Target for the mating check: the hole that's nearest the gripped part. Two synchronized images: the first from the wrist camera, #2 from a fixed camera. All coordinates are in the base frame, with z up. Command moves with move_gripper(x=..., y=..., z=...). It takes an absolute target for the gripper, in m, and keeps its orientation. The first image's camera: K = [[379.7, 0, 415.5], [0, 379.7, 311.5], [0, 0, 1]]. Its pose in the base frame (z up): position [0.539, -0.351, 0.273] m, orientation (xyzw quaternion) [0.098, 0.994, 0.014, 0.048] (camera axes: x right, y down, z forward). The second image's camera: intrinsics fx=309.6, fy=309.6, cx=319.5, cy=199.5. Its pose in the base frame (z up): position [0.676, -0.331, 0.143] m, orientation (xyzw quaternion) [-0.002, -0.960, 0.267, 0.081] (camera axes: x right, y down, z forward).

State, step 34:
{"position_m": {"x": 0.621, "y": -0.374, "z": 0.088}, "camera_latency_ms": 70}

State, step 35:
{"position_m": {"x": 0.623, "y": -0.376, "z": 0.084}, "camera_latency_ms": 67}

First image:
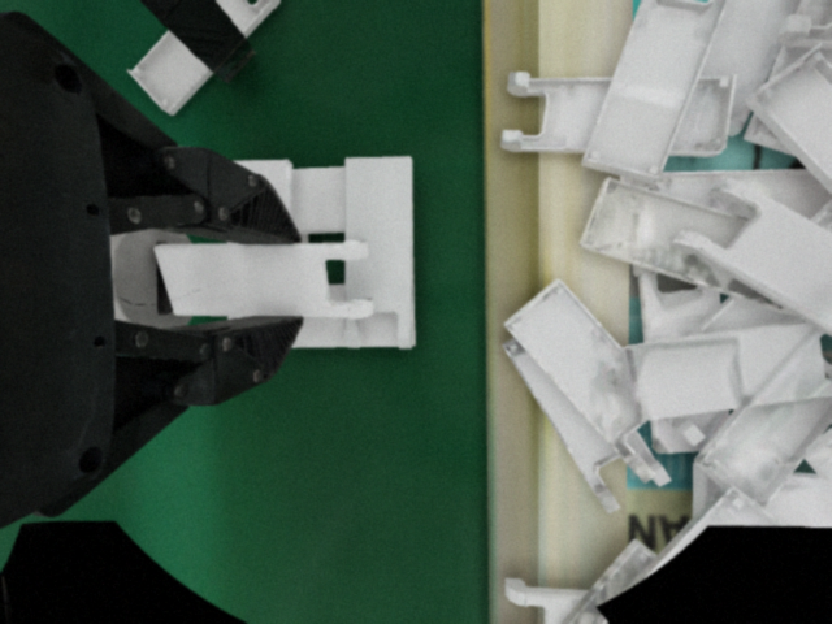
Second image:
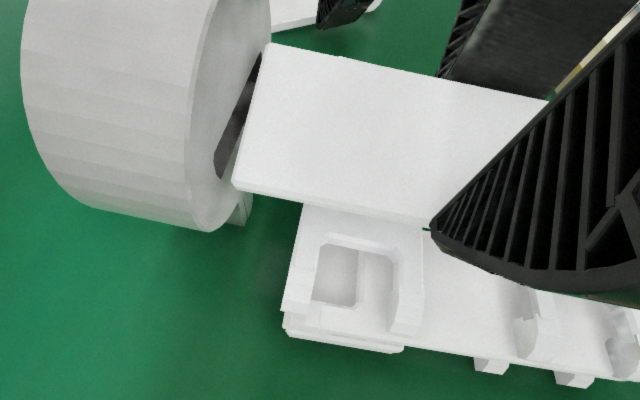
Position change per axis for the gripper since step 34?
{"x": 0.002, "y": -0.002, "z": -0.004}
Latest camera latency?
67 ms
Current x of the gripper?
0.623
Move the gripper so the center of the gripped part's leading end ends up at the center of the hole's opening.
move_gripper(x=0.625, y=-0.377, z=0.084)
